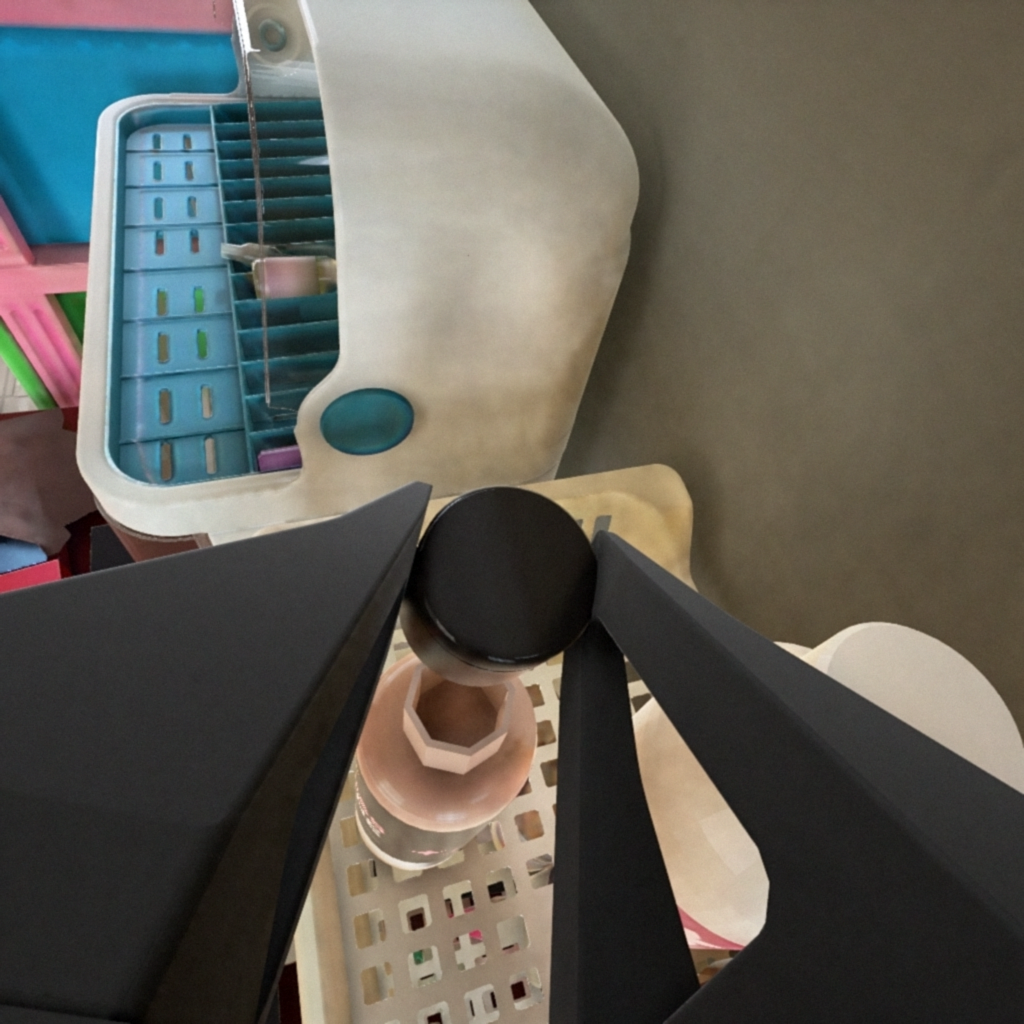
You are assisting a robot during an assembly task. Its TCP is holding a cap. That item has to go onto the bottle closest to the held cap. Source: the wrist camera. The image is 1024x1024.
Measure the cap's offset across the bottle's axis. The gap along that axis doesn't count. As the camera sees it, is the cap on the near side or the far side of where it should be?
the far side

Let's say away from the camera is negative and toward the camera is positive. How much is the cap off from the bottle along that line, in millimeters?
-7 mm

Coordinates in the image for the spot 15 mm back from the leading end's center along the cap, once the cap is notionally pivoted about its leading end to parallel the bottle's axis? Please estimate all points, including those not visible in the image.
(490, 559)

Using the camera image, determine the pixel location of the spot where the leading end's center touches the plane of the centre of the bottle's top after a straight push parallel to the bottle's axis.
(465, 661)

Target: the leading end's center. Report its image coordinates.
(479, 604)

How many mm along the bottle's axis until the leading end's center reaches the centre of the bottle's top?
27 mm

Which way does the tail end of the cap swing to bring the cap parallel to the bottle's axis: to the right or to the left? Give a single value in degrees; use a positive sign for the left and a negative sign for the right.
7

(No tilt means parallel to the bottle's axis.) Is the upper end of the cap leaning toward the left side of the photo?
No

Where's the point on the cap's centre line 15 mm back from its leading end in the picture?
(498, 578)

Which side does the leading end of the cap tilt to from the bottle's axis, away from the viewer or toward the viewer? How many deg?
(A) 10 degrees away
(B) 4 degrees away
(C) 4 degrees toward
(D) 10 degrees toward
A

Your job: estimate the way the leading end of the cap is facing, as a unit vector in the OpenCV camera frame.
[-0.23, 0.38, 0.90]

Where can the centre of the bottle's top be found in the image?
(461, 698)

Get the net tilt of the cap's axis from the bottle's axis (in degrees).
12 degrees
